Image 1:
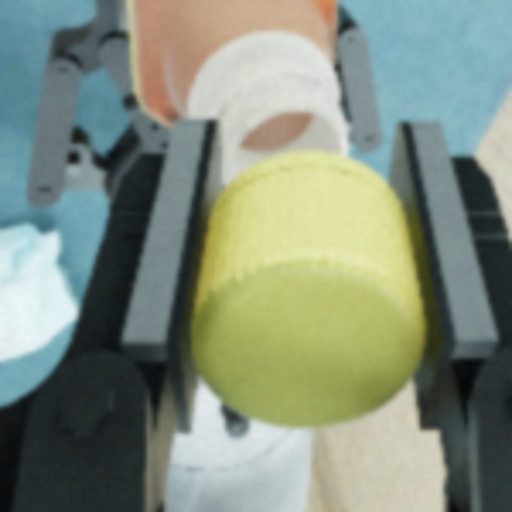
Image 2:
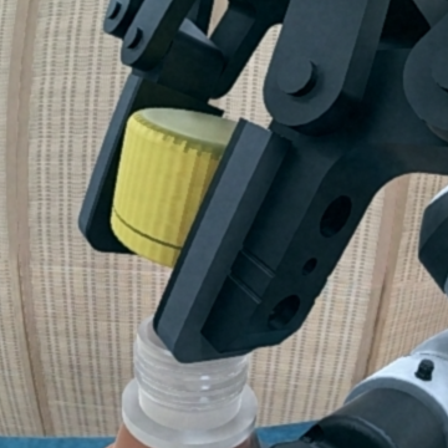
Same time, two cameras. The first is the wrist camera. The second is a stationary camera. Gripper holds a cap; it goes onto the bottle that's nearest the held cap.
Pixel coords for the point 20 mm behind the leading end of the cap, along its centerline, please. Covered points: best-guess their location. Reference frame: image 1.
[309, 344]
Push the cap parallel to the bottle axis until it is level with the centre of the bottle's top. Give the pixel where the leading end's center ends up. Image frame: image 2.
[184, 340]
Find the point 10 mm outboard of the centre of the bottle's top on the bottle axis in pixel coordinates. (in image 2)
[195, 289]
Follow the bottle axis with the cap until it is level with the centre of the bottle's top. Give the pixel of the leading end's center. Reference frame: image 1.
[274, 143]
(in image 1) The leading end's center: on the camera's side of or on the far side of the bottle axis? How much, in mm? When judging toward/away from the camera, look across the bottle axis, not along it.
camera's side, 5.0 mm
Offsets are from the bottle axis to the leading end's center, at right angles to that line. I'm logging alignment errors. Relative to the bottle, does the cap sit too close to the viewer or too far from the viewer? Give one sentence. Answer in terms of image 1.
It sits too close to the viewer.
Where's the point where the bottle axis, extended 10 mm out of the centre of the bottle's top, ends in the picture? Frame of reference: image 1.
[301, 194]
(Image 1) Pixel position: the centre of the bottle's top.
[288, 159]
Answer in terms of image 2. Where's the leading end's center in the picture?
[189, 233]
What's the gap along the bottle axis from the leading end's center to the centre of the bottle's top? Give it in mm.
23.3 mm
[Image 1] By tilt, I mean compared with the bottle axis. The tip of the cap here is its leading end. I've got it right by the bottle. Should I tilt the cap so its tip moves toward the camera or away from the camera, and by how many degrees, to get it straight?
Tip toward the camera, 5°
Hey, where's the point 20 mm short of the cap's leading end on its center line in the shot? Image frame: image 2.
[213, 134]
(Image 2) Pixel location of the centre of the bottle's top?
[193, 331]
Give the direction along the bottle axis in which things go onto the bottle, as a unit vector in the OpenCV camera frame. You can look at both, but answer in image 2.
[-0.09, 0.95, 0.30]
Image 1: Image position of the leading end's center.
[307, 230]
